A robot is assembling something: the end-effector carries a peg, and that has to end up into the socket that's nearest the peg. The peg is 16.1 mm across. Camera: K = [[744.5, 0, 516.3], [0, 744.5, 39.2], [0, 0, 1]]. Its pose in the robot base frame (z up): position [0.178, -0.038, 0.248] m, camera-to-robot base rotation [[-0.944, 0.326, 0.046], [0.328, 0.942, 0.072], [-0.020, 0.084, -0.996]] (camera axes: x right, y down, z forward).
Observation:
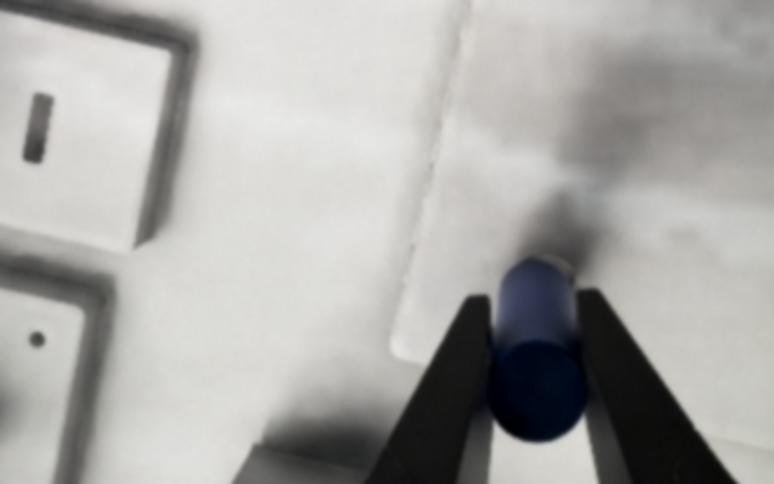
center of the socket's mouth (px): x=543, y=291
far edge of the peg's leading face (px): x=535, y=331
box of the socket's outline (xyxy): [506, 255, 580, 327]
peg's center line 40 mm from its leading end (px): x=536, y=369
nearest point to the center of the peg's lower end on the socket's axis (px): x=544, y=295
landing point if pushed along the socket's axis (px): x=534, y=290
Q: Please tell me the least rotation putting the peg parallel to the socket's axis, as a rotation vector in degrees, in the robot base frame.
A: [-6, 2, 0]
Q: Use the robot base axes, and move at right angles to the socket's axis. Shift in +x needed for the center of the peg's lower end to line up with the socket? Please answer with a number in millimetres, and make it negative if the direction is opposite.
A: -1.9
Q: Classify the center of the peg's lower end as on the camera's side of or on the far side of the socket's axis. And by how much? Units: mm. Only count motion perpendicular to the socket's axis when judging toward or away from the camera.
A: camera's side, 0.2 mm
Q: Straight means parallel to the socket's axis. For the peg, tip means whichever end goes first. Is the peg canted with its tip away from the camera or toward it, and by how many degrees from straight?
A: Tip away from the camera, 7°
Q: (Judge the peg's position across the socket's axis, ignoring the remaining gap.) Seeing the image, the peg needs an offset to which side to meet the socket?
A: The right
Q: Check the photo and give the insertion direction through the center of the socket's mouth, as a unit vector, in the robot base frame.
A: [0.00, 0.00, -1.00]
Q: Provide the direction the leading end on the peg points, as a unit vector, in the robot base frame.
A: [0.04, 0.11, -0.99]
